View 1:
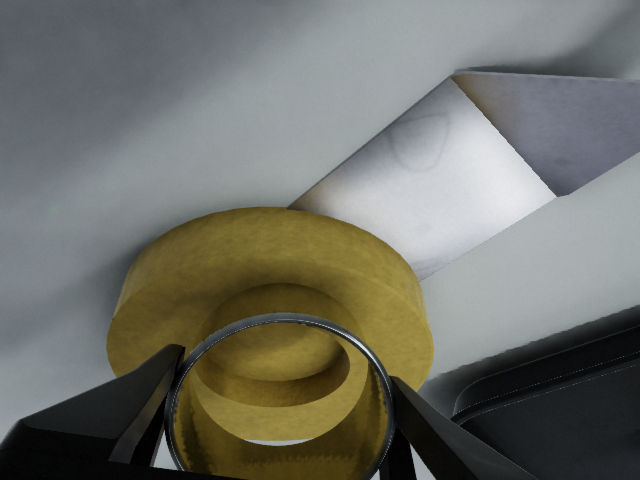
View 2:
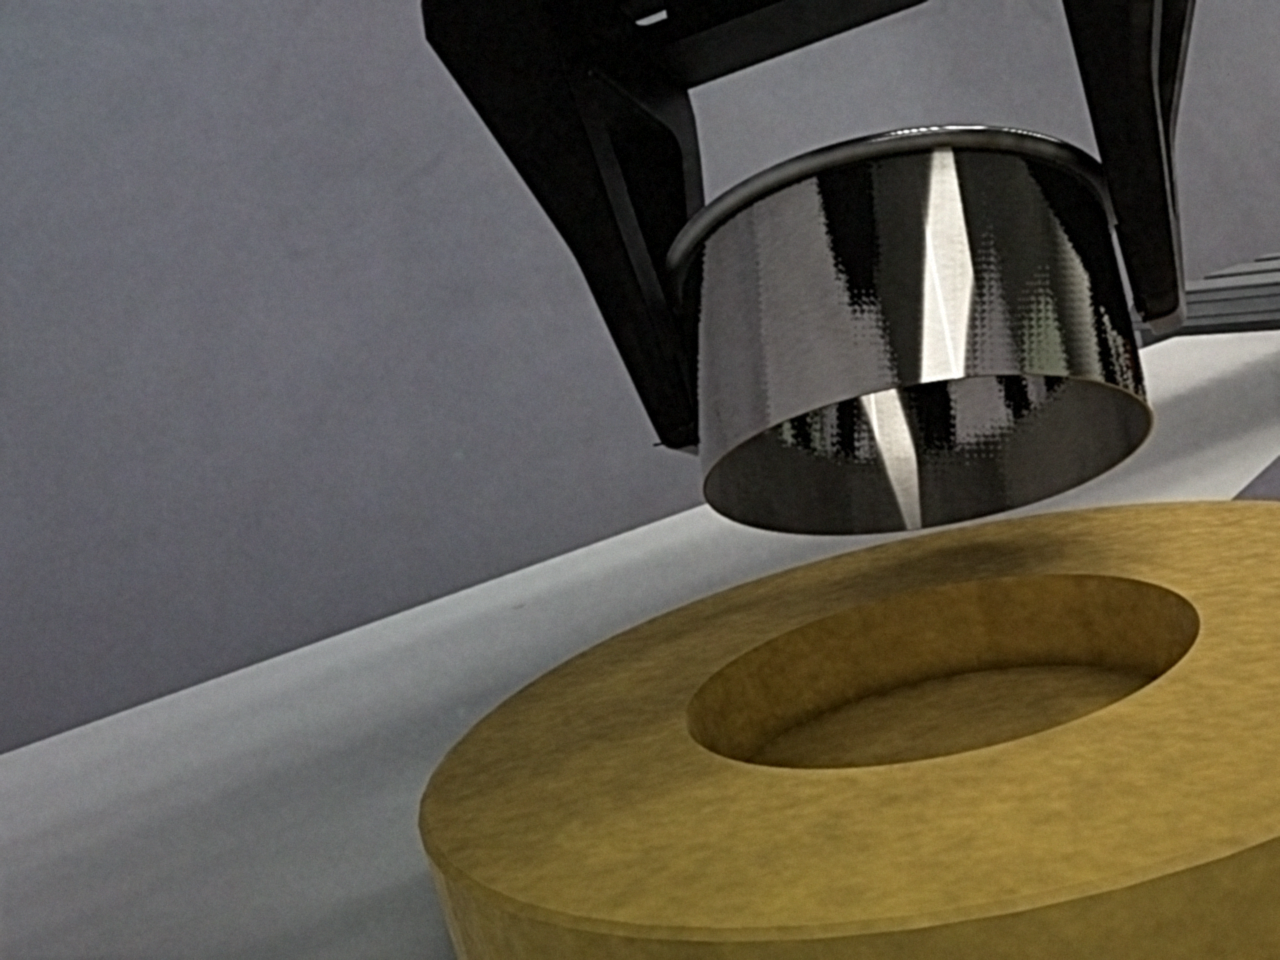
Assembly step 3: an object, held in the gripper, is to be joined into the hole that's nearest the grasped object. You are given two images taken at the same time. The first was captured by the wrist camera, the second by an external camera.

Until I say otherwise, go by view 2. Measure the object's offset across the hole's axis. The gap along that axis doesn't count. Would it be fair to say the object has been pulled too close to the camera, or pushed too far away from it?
pushed
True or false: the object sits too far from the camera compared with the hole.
True
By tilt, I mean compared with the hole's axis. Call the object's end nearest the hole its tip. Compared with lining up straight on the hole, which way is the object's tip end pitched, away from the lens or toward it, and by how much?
Toward the lens, 30°
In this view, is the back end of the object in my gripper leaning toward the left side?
No
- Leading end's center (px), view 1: [280, 367]
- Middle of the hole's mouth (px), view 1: [272, 368]
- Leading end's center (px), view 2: [924, 465]
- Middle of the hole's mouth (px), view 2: [932, 659]
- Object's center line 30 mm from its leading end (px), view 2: [892, 283]
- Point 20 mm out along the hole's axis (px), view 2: [897, 513]
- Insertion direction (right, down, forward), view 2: [0.25, 0.95, 0.16]
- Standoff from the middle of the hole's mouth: 19.3 mm
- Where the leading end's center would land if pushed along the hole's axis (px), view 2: [952, 589]
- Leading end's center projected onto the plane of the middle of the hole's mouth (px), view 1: [282, 325]
